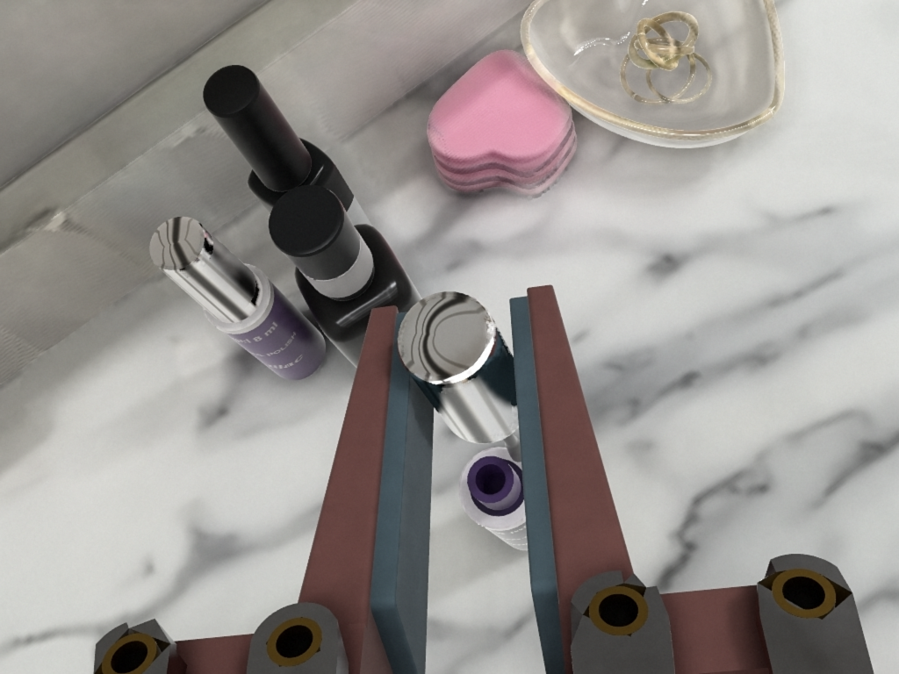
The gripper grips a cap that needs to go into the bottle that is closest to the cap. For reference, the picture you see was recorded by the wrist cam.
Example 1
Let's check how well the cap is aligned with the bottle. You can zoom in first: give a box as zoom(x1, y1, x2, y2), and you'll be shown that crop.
zoom(470, 400, 610, 540)
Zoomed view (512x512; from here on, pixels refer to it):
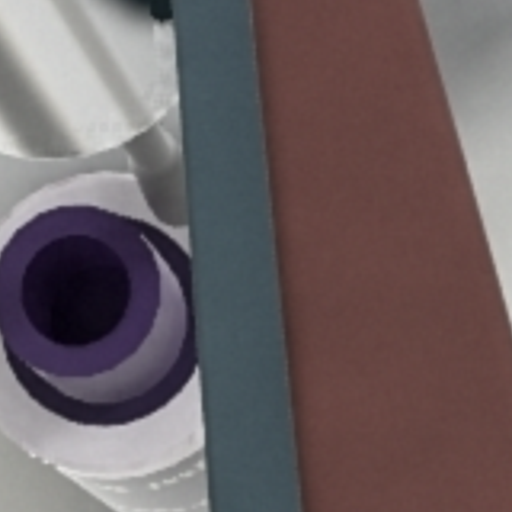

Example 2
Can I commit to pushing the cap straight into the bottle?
Not yet. Move the cap 7.5 mm to the left and 4.6 mm toward the bottom of the picture. Then guide it straight in.

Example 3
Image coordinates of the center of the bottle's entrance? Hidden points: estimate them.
(75, 290)

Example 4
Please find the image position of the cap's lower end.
(179, 196)

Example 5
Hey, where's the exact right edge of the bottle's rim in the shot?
(131, 288)

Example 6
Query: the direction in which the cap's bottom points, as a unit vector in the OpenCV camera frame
[0.20, 0.32, 0.93]

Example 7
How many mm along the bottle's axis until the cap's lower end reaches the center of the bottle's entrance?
Hard to tell when looking along the axis: probably 0 to 20 mm. A side view would settle it.

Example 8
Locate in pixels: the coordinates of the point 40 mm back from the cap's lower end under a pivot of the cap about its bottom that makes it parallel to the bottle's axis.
(89, 38)

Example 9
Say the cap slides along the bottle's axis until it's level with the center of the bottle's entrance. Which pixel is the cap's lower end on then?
(190, 215)

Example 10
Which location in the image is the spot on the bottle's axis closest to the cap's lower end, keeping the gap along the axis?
(62, 273)
